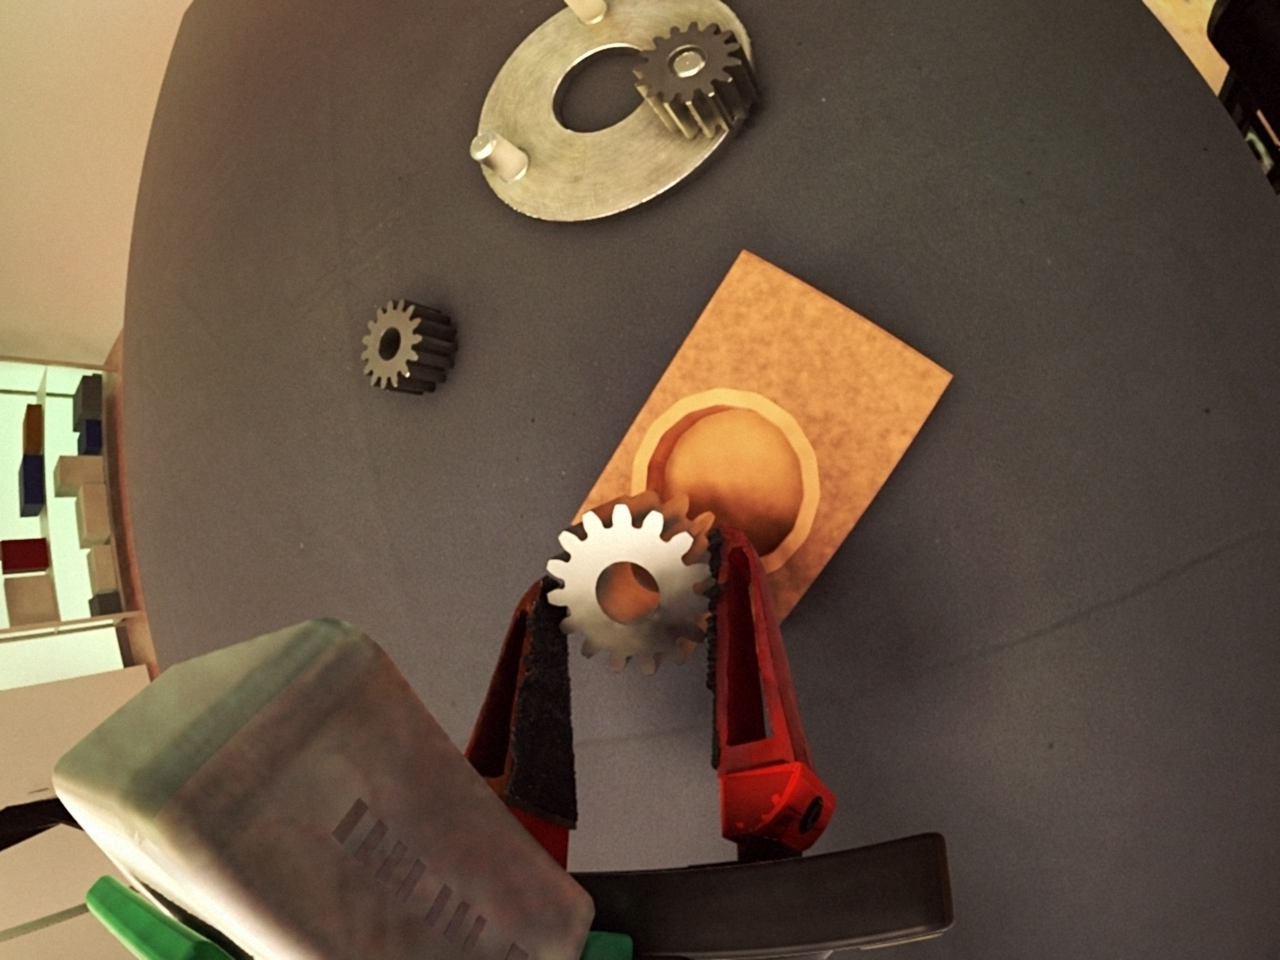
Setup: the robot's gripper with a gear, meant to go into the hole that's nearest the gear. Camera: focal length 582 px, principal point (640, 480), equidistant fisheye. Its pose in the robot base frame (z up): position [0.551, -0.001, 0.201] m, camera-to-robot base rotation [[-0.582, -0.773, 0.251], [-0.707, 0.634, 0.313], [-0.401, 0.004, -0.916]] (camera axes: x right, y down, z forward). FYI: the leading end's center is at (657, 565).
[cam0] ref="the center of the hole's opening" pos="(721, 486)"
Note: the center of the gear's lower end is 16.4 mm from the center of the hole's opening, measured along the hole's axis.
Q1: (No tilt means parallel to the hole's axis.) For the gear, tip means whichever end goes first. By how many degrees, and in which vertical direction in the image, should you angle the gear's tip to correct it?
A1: 8° down

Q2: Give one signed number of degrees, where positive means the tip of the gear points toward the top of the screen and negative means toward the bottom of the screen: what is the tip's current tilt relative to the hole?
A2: 8

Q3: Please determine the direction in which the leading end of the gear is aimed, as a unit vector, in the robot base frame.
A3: [0.15, 0.00, -0.99]

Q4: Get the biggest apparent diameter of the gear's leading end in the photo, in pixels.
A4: 155 px

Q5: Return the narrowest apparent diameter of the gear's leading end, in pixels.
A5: 143 px

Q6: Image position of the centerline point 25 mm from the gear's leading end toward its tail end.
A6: (627, 593)

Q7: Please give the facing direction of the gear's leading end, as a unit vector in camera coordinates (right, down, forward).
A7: [0.31, -0.12, 0.94]

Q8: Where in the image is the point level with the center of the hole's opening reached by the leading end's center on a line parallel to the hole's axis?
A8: (678, 557)

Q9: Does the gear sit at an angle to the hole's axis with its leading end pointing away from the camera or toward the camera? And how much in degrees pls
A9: Away, 4 degrees

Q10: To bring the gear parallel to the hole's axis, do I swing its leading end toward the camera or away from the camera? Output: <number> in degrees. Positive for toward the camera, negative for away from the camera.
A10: 4

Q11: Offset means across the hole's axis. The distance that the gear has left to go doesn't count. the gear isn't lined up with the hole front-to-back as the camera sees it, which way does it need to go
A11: forward, toward the camera
